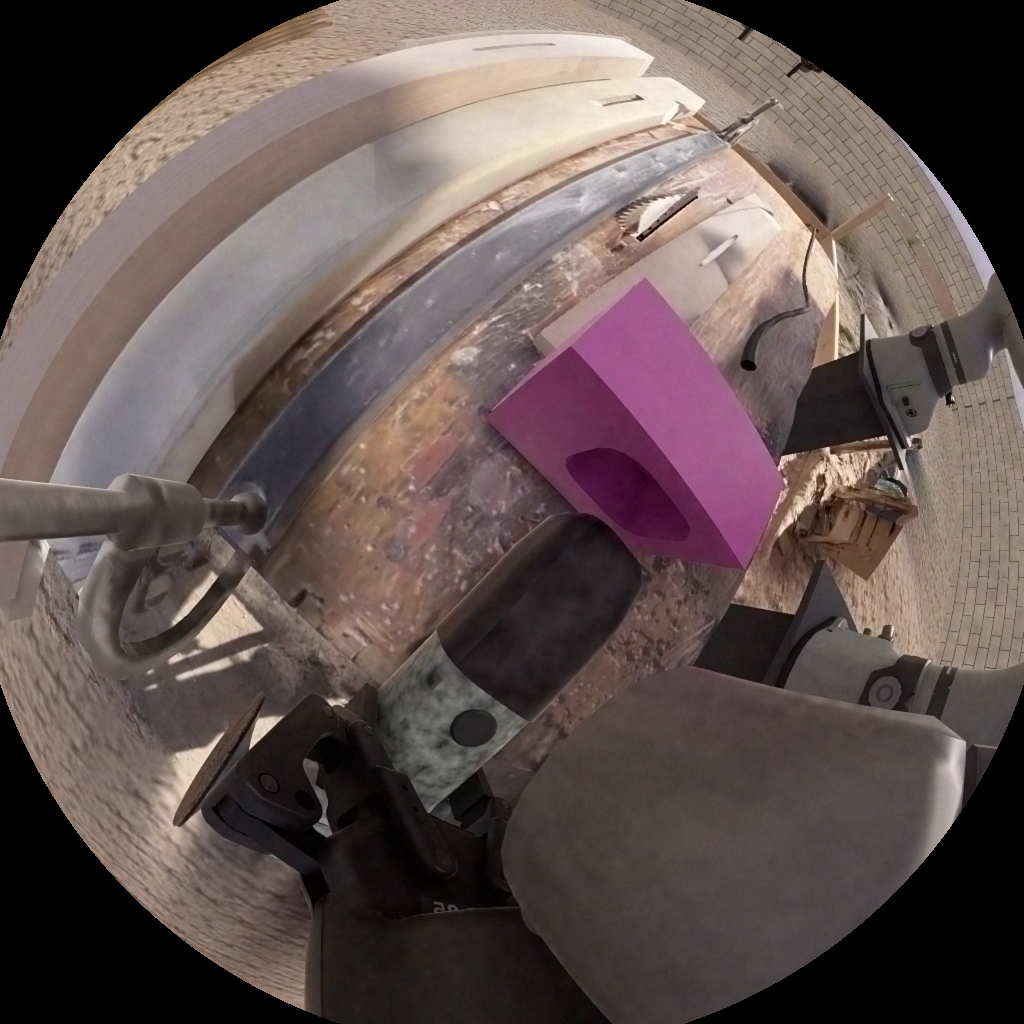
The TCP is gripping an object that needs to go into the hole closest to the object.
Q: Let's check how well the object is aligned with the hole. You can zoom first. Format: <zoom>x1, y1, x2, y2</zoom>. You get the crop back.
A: <zoom>260, 370, 830, 940</zoom>
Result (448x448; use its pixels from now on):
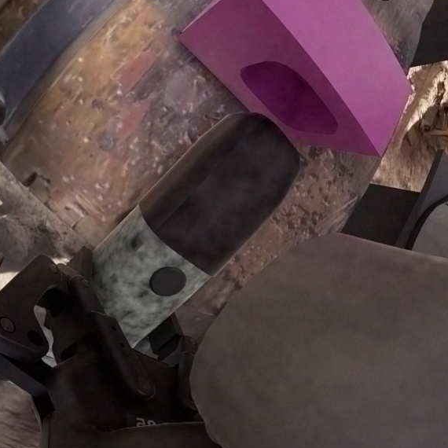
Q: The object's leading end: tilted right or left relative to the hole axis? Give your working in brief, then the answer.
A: Leading end at (269, 135)
50 mm back along its center line: (216, 195)
If it were straight, that would be at (220, 198)
The difference has a component of 5.2 px left
At about 1.65 px/mm, that's 5.2 / 1.65 = 3.2 mm
Its tail end leans asin(3.2 / 50) = 4° that way, so its leading end points right
So: right
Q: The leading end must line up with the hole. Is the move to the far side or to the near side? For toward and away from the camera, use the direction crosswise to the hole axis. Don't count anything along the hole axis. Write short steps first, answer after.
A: Leading end at (269, 135), hole at (287, 100)
Gap along the axis ≈ 20.1 mm
Pushed straight in, it lands at (286, 111)
Its miss has a component of 8.9 px to the far side
Scale that way ≈ 0.63 px/mm
Offset = 8.9 / 0.63 = 14.1 mm
So: near side
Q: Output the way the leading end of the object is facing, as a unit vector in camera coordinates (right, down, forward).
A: [0.68, -0.71, 0.20]
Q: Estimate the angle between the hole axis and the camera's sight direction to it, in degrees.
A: 66°
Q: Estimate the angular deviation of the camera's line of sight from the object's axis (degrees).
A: 73°
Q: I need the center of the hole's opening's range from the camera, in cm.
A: 18.0 cm
